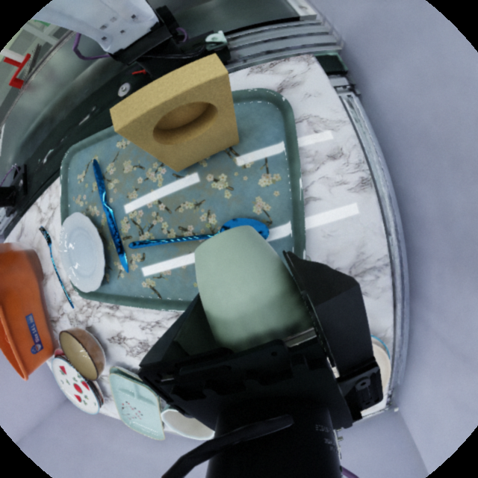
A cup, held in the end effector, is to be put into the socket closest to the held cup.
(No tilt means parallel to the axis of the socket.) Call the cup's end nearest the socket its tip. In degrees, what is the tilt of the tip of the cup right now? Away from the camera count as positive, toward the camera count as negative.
+16°
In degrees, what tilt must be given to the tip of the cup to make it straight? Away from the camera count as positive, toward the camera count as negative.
-16°
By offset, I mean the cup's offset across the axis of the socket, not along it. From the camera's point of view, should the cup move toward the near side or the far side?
Toward the far side.
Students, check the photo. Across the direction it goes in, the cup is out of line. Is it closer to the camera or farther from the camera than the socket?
Closer
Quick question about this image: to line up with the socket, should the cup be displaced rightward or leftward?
It should be displaced rightward.
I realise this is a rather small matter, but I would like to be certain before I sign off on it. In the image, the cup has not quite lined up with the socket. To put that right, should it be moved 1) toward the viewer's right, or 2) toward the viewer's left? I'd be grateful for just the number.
1
